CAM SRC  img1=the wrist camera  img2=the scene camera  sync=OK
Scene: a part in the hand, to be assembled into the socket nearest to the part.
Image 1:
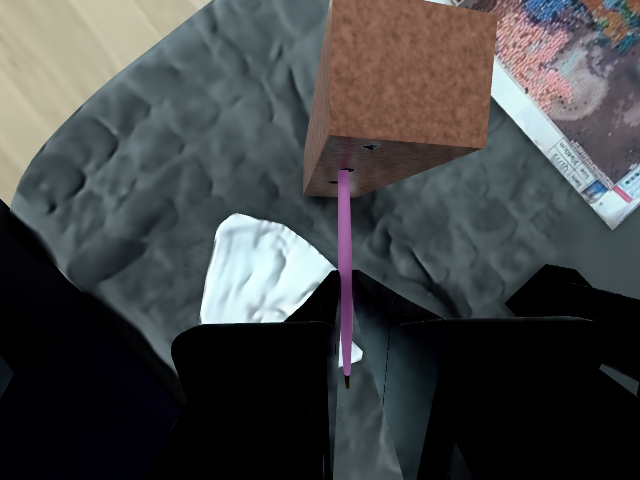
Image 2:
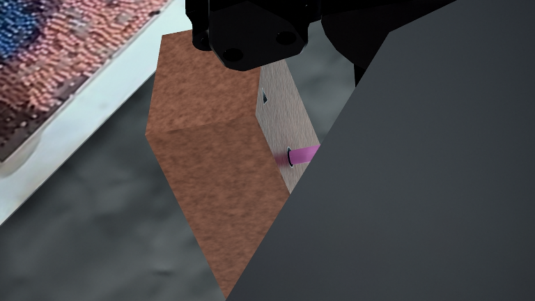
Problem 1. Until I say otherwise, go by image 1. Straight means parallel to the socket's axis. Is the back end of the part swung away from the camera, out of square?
Yes
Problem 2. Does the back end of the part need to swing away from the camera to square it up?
No
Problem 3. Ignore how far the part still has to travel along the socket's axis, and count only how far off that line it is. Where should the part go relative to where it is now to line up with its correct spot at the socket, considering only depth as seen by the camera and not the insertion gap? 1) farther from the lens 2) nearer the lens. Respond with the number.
1
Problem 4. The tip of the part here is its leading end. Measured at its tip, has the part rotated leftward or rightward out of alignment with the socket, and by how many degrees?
Leftward, 3°
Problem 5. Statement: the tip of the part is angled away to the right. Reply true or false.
false
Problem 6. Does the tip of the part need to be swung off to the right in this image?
Yes.
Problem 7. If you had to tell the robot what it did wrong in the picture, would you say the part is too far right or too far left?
I'd say it's too far left.
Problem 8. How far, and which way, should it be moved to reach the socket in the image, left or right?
1.7 mm right
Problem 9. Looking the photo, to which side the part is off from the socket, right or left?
Left
